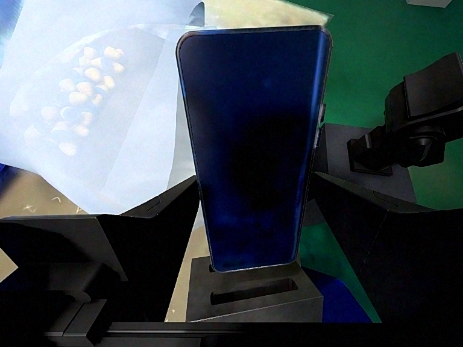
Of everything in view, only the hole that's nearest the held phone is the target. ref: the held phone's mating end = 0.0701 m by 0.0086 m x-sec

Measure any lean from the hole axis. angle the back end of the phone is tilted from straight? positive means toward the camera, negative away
+16°

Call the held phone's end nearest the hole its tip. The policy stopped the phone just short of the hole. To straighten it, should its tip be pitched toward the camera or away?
Its tip should be pitched toward the camera.

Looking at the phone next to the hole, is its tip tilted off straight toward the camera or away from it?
Its tip is tilted off away from the camera.

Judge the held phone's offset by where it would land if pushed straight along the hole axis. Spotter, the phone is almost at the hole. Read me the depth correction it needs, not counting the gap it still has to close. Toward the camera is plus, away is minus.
+4.2 mm

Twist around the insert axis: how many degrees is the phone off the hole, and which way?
5°, clockwise
